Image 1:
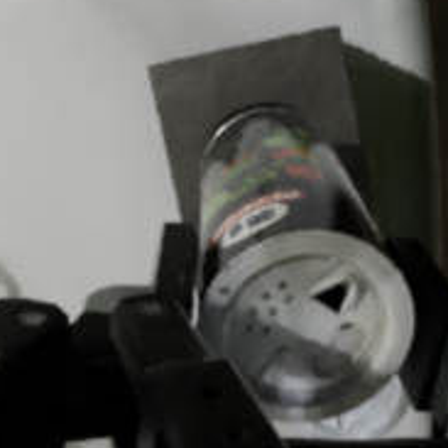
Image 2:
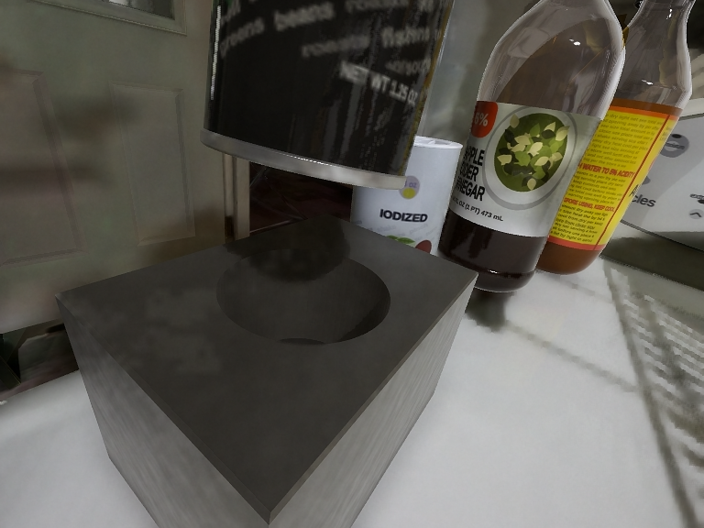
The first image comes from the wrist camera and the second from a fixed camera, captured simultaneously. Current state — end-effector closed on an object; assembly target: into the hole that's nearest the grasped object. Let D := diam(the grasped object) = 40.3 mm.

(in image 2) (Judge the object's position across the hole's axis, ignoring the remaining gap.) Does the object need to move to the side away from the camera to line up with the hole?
Yes
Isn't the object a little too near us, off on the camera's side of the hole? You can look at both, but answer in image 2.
Yes
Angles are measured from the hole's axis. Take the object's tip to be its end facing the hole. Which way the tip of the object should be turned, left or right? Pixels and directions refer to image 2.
It should be turned to the right.
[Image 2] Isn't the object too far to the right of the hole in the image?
No
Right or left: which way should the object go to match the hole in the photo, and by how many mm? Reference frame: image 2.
Right, 2.3 mm
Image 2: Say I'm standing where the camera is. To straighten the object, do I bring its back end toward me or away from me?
Toward
